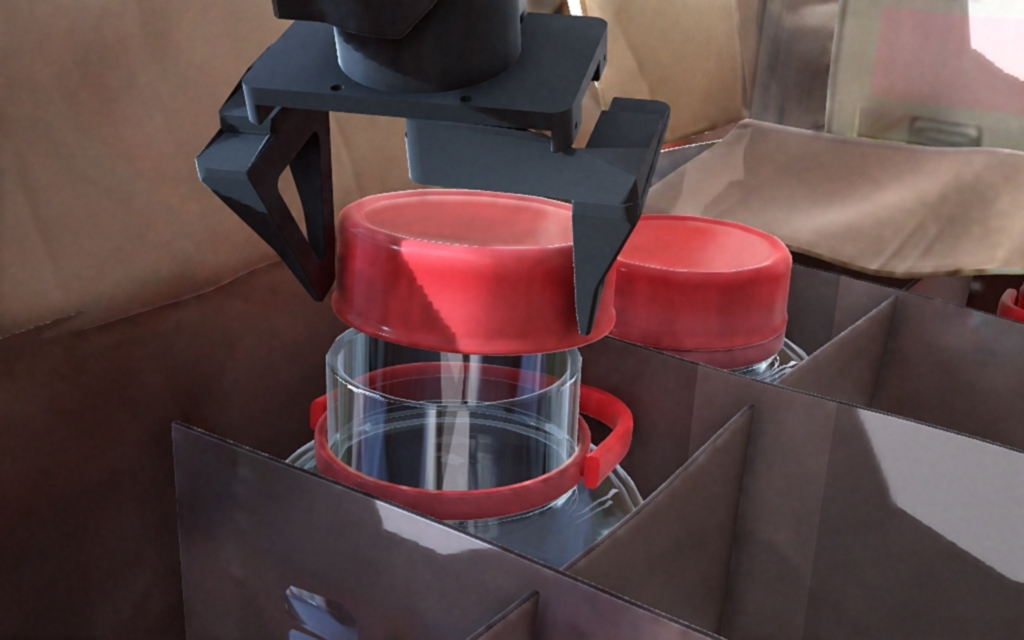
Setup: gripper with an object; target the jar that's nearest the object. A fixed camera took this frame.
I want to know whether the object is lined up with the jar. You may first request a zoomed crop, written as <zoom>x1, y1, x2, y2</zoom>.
<zoom>150, 30, 680, 560</zoom>
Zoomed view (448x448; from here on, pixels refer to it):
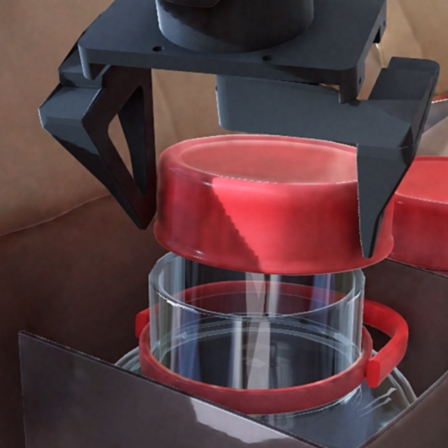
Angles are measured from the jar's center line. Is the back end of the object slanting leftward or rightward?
It slants rightward.
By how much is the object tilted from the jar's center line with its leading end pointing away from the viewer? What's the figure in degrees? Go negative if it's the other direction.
-3
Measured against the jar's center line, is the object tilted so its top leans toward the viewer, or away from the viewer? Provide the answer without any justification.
Away
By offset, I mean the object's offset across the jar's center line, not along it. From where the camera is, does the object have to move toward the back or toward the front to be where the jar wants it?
front
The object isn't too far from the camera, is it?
Yes, it is.
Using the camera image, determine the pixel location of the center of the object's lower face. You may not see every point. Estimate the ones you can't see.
(274, 235)
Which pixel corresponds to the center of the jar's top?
(257, 272)
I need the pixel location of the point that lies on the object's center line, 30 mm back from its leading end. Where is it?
(278, 172)
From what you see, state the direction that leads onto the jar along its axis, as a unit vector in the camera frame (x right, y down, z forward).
[-0.03, 0.94, 0.35]
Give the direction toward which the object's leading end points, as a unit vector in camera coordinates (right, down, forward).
[-0.07, 0.95, 0.30]
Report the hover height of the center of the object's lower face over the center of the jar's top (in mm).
15.3 mm
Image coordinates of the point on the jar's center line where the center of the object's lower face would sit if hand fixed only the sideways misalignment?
(258, 241)
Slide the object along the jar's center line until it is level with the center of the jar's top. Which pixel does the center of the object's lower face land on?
(273, 266)
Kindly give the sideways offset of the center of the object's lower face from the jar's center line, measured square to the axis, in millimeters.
10.5 mm
